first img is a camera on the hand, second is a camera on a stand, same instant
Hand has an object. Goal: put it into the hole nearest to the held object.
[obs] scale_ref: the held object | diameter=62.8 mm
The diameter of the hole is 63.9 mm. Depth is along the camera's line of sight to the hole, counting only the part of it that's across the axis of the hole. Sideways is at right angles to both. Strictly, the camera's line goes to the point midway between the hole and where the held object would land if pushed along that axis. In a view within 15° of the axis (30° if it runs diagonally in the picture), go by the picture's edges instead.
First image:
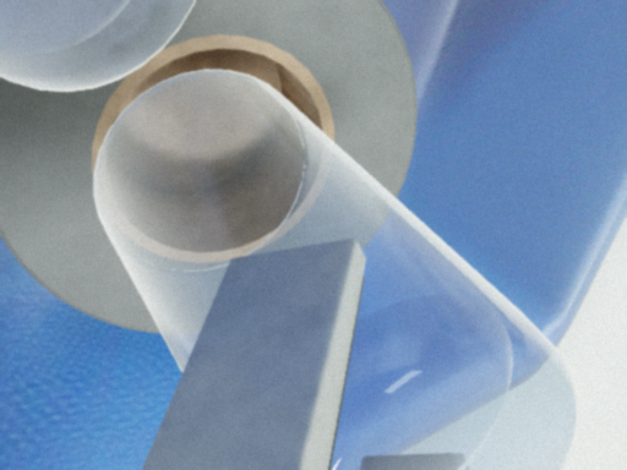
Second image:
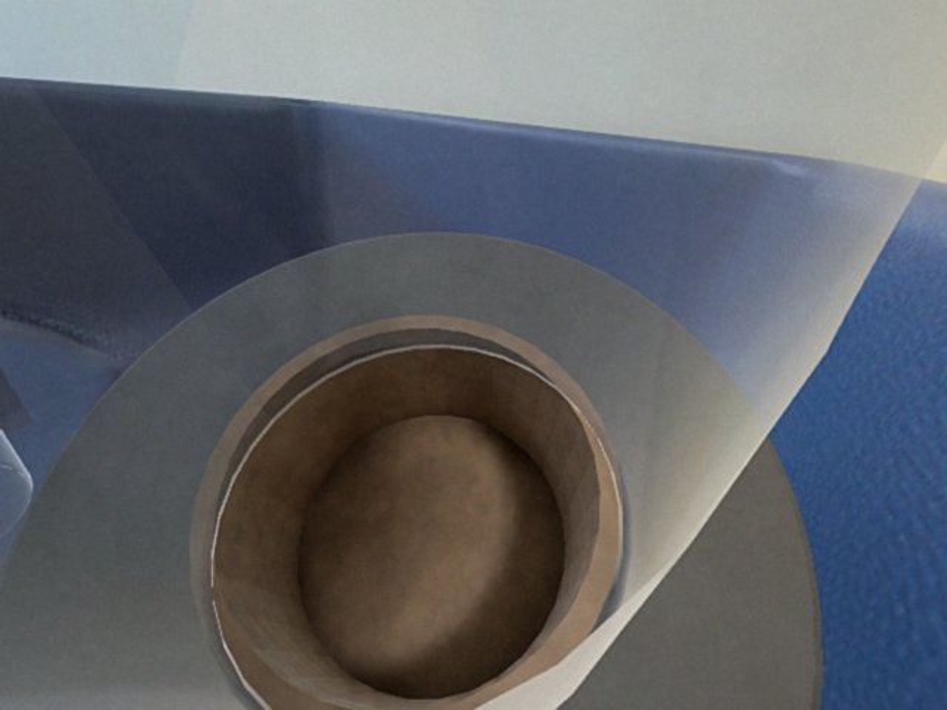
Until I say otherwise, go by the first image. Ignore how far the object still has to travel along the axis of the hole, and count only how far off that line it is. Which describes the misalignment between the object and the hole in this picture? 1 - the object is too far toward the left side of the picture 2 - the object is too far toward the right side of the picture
1

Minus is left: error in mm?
-6.1 mm

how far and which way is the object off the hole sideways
6.1 mm left

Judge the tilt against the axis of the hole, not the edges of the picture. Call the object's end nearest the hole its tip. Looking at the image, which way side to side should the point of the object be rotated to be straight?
Right
